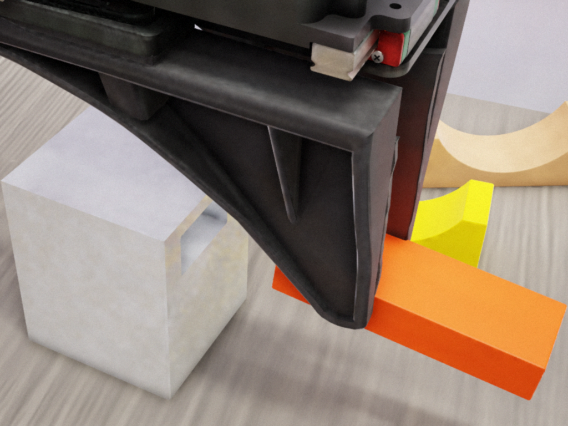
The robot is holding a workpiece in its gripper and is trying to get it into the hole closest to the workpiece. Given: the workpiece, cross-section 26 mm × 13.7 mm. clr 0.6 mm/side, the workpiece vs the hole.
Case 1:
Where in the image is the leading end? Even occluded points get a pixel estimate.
[293, 244]
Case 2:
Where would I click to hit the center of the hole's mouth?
[204, 229]
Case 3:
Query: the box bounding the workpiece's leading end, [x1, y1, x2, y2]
[270, 200, 314, 288]
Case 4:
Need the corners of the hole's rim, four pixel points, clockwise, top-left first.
[227, 183], [227, 222], [181, 276], [180, 237]
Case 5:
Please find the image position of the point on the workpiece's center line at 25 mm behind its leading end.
[373, 277]
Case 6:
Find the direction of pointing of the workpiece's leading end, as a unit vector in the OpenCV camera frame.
[-0.90, -0.37, 0.24]
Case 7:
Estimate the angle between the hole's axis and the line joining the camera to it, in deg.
67.9
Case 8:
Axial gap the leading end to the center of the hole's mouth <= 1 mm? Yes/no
No
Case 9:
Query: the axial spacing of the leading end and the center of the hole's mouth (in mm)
25.4
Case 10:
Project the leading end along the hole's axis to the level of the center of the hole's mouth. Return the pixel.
[215, 216]
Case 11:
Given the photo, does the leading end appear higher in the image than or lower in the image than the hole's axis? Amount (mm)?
4.7 mm higher
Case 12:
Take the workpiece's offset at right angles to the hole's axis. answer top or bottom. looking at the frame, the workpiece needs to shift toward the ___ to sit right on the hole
bottom
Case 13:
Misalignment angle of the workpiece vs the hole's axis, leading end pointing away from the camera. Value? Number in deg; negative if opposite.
-4.5
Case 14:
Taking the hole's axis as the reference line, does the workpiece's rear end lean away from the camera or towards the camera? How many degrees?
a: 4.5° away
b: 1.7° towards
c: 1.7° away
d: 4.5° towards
a
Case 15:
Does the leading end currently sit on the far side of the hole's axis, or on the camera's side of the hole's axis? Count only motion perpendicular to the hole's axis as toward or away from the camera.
Far side
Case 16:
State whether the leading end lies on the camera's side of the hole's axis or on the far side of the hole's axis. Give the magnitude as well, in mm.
4.2 mm to the far side
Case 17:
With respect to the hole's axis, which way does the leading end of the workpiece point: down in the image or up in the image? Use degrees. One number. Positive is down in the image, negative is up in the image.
-3.1
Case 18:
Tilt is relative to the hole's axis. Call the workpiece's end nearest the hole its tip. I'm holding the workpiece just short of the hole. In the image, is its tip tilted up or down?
Up
